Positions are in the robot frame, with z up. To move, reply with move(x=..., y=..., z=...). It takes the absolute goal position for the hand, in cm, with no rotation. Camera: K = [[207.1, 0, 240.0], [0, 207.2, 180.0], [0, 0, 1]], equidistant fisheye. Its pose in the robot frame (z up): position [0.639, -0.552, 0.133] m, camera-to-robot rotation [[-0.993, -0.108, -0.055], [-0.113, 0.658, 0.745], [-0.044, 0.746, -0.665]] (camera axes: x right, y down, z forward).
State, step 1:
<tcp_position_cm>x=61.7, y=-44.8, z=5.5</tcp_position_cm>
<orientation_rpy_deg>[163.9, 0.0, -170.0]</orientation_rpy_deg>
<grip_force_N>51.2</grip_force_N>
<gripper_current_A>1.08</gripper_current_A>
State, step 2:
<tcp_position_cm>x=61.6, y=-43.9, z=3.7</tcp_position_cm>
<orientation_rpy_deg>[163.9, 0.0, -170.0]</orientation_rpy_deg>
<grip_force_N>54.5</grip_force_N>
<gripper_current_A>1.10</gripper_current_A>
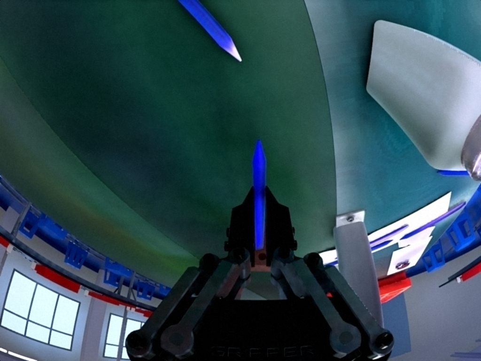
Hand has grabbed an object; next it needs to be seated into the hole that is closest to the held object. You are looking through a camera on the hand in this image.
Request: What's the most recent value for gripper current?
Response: 1.10 A
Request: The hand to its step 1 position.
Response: move(x=61.7, y=-44.8, z=5.5)
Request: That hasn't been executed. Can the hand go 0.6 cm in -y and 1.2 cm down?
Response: move(x=61.6, y=-44.5, z=2.5)
